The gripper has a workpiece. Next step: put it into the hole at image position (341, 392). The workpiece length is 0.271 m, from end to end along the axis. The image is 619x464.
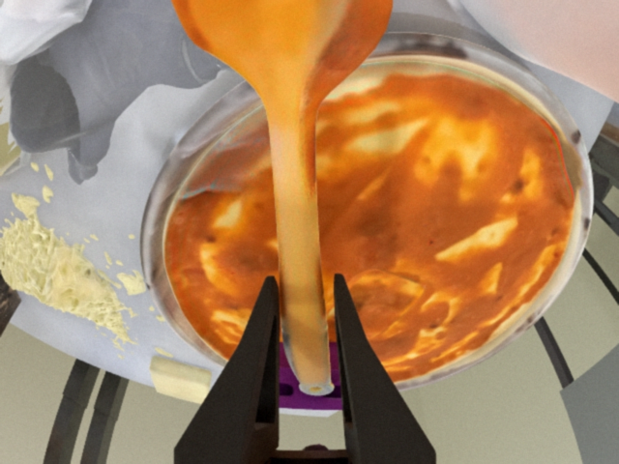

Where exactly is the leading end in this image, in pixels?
(317, 393)

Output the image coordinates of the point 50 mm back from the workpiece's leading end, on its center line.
(311, 355)

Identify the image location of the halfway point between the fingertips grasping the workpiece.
(305, 280)

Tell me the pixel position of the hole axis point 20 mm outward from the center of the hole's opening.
(345, 393)

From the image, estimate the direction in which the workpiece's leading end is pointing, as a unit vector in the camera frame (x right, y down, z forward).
[0.09, 0.84, 0.54]

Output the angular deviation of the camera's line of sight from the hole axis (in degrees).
8°

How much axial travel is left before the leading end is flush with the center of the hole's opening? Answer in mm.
Hard to tell from nearly end-on: about 0 to 12 mm. A side view would help.

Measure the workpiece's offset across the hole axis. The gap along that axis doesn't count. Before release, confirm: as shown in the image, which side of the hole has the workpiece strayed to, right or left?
Left

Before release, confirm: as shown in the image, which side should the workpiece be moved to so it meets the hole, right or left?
Right

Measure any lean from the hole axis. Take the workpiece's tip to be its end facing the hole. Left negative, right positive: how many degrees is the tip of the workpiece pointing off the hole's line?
6°

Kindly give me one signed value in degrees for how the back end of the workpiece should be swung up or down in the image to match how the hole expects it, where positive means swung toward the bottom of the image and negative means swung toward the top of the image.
+26°
